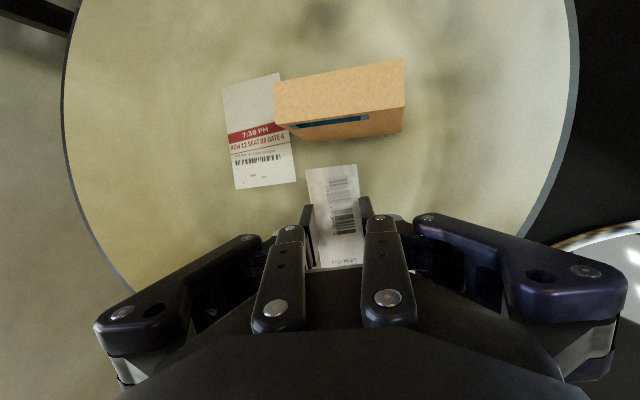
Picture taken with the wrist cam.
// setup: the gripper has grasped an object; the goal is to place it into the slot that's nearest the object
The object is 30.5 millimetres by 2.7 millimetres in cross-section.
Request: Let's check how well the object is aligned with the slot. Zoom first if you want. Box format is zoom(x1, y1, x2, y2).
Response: zoom(210, 100, 480, 370)
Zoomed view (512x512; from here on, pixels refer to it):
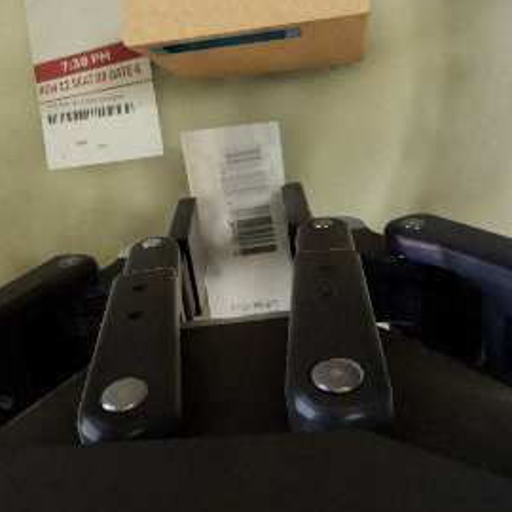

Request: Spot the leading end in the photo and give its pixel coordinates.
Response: x=228, y=125

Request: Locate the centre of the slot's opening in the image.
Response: x=223, y=42

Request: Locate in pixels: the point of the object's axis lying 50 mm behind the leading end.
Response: x=247, y=281

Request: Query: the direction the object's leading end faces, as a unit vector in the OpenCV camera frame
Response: [-0.13, -0.98, -0.12]

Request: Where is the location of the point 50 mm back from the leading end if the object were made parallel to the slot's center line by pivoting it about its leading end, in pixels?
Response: x=237, y=286

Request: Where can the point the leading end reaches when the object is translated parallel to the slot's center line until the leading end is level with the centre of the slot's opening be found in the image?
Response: x=224, y=51

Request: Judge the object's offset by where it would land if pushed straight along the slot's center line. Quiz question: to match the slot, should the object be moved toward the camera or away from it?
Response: Toward it

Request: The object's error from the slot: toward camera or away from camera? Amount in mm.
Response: Away from camera, 9.8 mm.

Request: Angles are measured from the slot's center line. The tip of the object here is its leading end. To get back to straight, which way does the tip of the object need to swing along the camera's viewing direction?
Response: Away from the camera

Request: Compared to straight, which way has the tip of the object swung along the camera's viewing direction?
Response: Toward the camera

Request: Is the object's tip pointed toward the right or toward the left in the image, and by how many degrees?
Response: Toward the left, 4°

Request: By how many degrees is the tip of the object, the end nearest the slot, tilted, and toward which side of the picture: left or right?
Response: 4° to the left

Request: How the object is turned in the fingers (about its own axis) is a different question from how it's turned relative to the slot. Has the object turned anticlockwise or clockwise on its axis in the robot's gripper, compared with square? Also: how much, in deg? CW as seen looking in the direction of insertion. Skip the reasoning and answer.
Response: anticlockwise, 2°

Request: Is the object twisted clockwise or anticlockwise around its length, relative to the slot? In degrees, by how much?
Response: clockwise, 10°
